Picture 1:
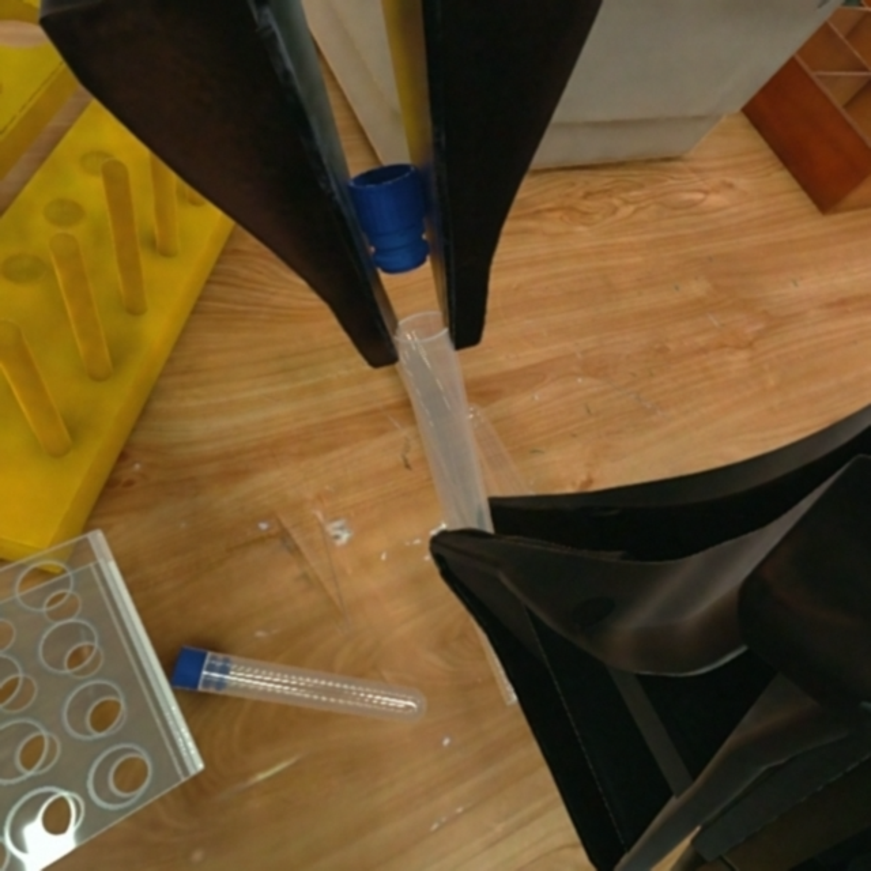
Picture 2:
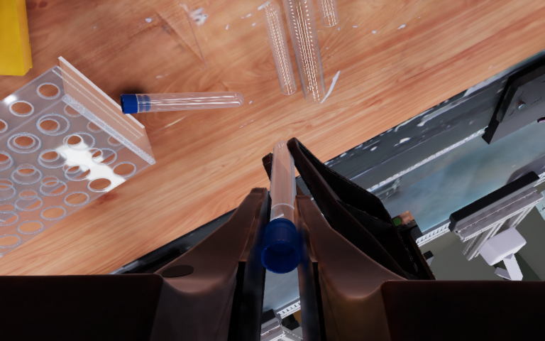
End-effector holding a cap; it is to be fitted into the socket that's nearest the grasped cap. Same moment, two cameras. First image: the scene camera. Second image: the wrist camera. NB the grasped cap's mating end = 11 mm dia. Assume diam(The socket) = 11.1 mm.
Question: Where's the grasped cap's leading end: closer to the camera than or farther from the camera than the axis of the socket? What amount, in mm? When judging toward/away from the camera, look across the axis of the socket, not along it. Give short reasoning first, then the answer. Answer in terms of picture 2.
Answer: Picture 2: leading end at (280, 228), socket at (282, 216)
Picture 1: leading end at (403, 264), socket at (421, 326)
Let g be the gap along the axis, d the offset away from picture 2's camera, and s the offset to the right in picture 2
s ≈ -0.6 mm
In picture 2 it looks 4.2 mm out along the axis: 0.52 g + 0.85 d = 4.2
In picture 1 it looks 12.3 mm out along the axis: 0.9 g - 0.44 d = 12.3
Solving: g = 12.4 mm, d = -2.6 mm
Answer: closer, 2.6 mm
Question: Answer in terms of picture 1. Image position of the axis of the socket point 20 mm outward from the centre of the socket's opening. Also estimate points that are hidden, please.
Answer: (398, 229)
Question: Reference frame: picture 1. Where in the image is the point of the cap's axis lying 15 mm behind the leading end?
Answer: (384, 184)
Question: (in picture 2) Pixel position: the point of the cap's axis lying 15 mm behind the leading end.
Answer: (280, 254)
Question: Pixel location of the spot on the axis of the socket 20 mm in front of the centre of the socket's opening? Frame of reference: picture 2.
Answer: (282, 247)
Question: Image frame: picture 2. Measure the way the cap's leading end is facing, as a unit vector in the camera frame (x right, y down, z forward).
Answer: [0.03, -0.41, 0.91]
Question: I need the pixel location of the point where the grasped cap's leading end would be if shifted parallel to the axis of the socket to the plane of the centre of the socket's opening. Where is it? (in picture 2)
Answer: (281, 211)
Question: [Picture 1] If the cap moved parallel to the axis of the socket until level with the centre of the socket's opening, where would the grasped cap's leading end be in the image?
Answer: (417, 321)
